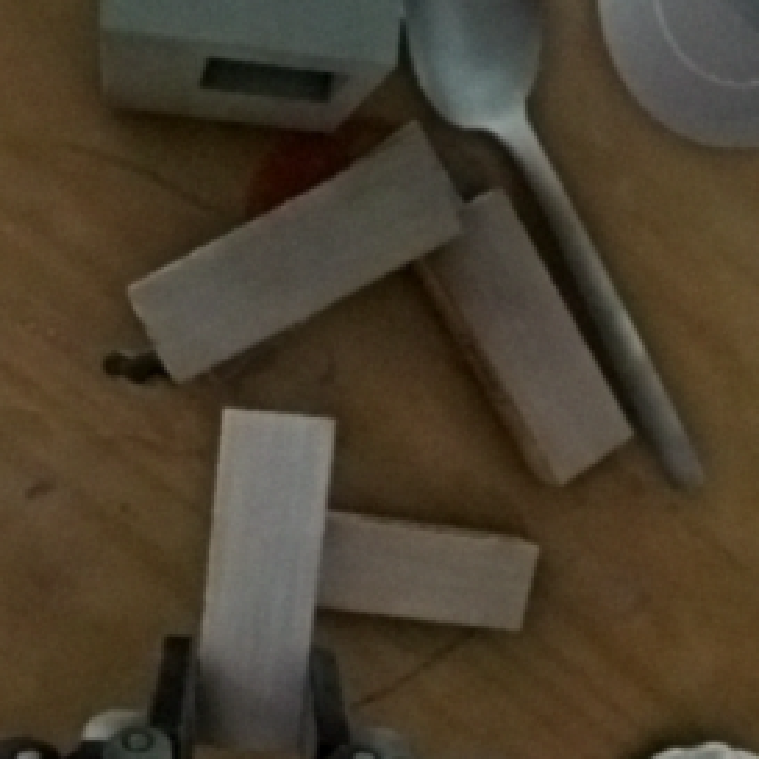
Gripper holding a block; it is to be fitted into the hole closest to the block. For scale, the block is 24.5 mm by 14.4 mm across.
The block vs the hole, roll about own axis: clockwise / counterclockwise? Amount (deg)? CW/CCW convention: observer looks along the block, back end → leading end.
Counterclockwise, 9°
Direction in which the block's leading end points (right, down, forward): [0.10, -0.99, -0.12]
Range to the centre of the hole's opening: 20.2 cm
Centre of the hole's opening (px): (272, 81)
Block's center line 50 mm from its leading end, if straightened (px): (261, 628)
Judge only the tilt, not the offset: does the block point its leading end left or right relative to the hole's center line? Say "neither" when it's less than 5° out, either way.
neither
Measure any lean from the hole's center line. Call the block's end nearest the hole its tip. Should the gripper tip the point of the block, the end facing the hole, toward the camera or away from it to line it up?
Toward the camera
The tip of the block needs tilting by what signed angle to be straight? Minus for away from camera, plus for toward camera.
+4°
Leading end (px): (278, 414)
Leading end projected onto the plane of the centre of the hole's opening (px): (307, 75)
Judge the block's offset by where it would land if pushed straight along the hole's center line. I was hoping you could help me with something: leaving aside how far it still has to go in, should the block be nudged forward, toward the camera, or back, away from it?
back
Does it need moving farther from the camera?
Yes.
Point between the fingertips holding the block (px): (249, 678)
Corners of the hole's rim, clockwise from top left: (207, 56), (352, 75), (328, 103), (198, 87)
